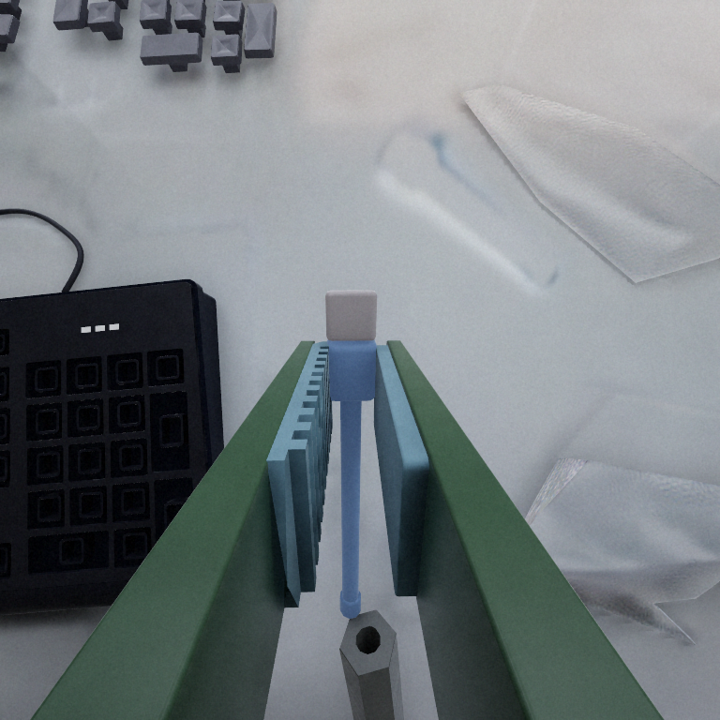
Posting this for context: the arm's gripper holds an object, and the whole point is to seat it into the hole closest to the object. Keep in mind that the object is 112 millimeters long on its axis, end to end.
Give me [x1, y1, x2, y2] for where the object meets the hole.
[280, 550, 420, 690]
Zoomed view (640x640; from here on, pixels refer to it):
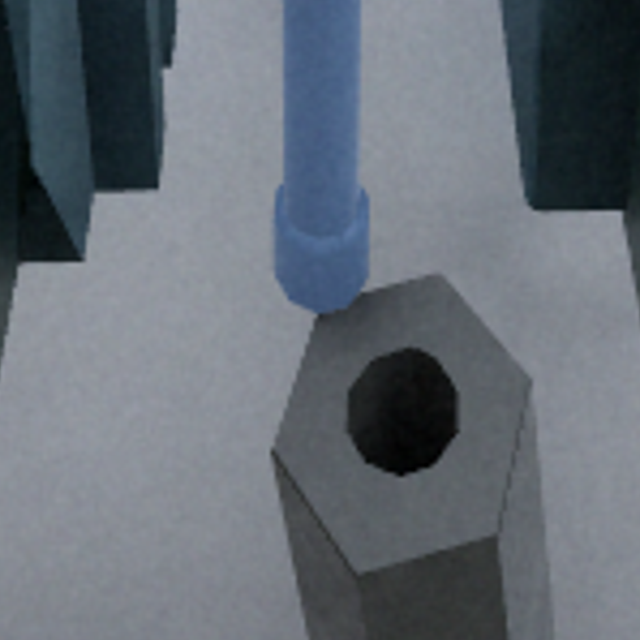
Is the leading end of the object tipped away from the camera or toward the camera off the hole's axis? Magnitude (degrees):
1° away
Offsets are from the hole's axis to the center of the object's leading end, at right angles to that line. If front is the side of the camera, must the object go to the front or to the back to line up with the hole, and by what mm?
To the front, 10.0 mm.
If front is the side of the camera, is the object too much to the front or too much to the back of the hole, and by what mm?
Too much to the back, 10.0 mm.
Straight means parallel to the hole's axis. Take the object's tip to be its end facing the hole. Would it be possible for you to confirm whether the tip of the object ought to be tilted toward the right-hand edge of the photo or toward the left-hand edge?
It ought to be tilted toward the right-hand edge.
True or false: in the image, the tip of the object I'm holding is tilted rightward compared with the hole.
False
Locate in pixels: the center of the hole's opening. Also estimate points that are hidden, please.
(402, 411)
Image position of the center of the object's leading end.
(321, 270)
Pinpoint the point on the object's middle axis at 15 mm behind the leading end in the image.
(319, 141)
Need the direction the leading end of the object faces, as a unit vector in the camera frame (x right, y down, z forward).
[0.00, 0.93, 0.37]
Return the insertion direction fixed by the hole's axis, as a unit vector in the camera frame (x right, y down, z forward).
[0.10, 0.93, 0.36]
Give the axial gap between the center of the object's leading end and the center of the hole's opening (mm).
0.9
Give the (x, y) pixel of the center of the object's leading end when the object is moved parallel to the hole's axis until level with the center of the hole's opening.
(322, 277)
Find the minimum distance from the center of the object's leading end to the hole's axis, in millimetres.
10.8
